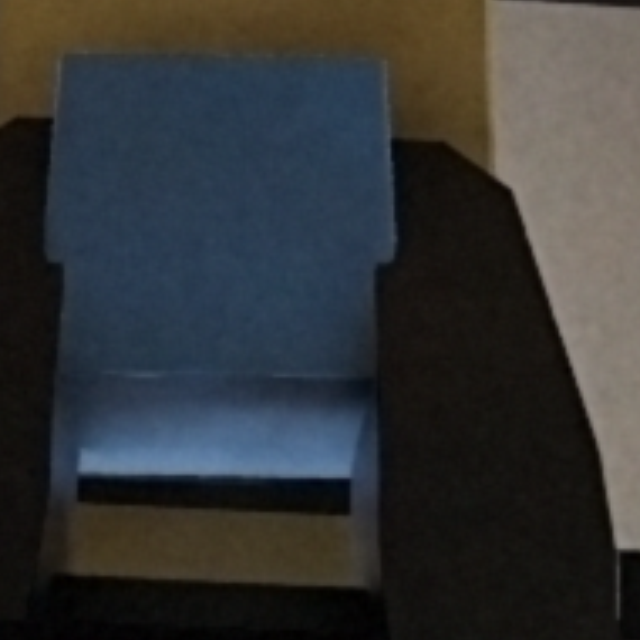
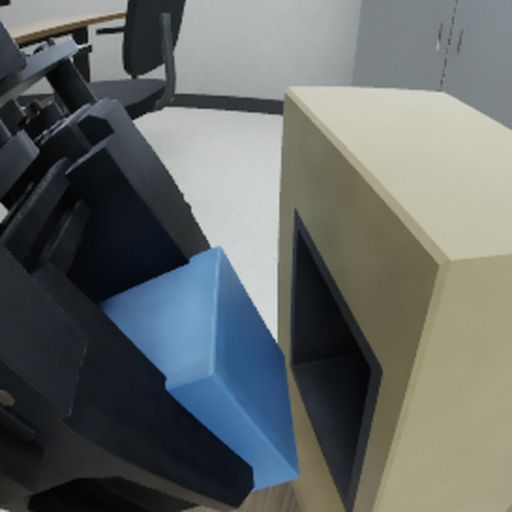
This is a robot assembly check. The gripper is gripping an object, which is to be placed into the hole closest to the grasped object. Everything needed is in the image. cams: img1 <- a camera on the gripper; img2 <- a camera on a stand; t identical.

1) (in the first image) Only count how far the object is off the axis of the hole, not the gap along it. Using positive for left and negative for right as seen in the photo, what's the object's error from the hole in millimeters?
-3.7 mm
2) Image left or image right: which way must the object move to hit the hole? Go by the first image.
Image left
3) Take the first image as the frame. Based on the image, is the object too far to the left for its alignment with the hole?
No
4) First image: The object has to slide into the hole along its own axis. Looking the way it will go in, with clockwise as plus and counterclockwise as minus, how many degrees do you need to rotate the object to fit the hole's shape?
+2°
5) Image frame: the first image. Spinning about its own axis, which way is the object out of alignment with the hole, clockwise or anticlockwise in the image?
It's out anticlockwise.
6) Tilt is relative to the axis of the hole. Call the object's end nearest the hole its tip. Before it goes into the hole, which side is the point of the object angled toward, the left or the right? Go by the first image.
It's angled toward the left.
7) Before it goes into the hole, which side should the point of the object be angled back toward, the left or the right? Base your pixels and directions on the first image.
It should be angled back toward the right.
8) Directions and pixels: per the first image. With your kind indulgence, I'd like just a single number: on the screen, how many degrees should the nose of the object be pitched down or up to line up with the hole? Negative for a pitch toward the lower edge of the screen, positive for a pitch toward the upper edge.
+23°
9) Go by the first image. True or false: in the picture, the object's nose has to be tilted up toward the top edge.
True
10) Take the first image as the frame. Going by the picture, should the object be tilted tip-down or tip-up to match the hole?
tip-up
